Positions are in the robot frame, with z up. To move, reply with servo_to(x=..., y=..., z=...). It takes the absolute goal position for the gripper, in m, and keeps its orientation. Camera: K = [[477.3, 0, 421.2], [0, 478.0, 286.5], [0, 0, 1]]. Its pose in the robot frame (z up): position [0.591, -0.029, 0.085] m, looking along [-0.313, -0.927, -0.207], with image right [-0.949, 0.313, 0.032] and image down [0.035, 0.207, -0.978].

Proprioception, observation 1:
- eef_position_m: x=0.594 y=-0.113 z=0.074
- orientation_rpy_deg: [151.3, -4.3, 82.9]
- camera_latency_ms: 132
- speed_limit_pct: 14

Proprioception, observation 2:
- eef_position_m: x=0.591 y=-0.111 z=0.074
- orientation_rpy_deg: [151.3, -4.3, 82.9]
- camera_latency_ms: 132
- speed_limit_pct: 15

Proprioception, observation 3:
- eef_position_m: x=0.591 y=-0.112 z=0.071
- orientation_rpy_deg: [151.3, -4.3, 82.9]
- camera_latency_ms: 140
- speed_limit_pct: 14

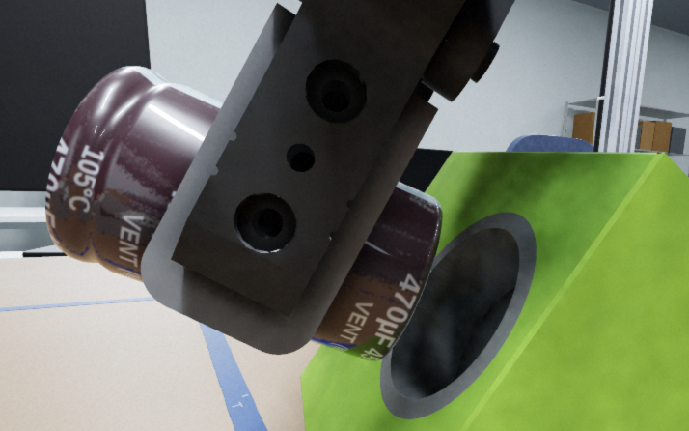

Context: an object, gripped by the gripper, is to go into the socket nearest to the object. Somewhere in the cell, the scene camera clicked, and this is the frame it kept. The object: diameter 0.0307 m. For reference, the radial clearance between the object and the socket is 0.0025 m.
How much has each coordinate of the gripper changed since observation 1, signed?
x=-0.003 y=0.001 z=-0.003
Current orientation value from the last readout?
[151.3, -4.3, 82.9]
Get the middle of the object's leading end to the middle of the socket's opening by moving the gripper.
servo_to(x=0.583, y=-0.112, z=0.065)
